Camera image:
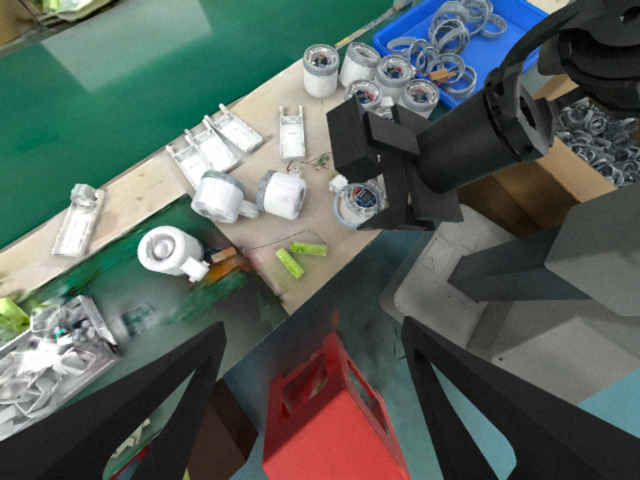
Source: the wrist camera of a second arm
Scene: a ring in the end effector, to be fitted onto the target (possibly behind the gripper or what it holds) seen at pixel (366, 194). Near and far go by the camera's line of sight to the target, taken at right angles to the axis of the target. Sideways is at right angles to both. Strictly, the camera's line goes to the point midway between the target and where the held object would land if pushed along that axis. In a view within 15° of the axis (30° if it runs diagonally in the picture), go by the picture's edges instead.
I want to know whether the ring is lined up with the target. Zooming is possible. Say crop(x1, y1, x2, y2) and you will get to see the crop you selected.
crop(300, 150, 420, 270)
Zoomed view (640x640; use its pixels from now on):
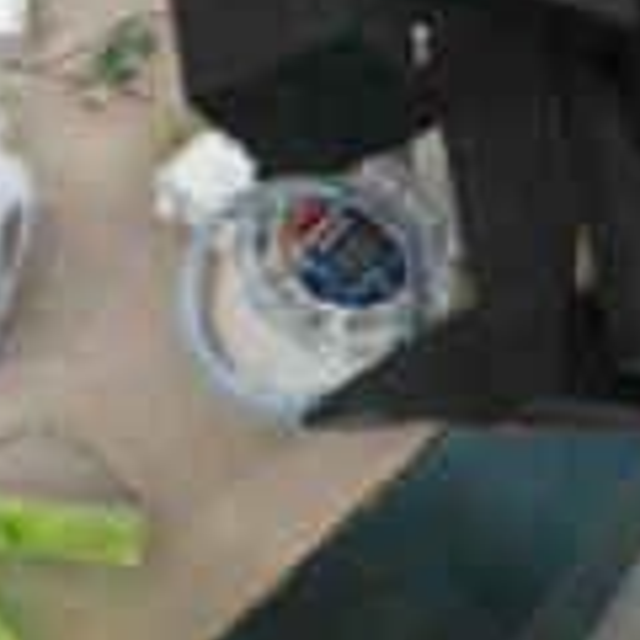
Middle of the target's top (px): (352, 239)
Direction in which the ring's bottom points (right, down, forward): [0.08, 0.19, 0.98]

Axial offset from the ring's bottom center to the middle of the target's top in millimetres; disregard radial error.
Hard to tell from this far: probably 0 to 15 mm. A closer look would help.
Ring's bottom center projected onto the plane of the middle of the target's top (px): (293, 316)

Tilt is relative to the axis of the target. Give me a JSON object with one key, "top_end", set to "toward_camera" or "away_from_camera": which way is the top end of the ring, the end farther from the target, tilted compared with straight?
{"top_end": "toward_camera"}

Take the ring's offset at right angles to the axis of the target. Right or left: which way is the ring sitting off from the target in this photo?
left

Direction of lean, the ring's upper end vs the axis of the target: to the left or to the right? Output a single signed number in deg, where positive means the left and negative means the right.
3

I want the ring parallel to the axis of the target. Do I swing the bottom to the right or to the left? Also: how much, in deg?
3° left

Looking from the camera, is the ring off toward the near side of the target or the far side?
Near side

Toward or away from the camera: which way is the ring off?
Toward the camera

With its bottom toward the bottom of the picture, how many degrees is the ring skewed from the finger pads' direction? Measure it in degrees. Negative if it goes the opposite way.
0
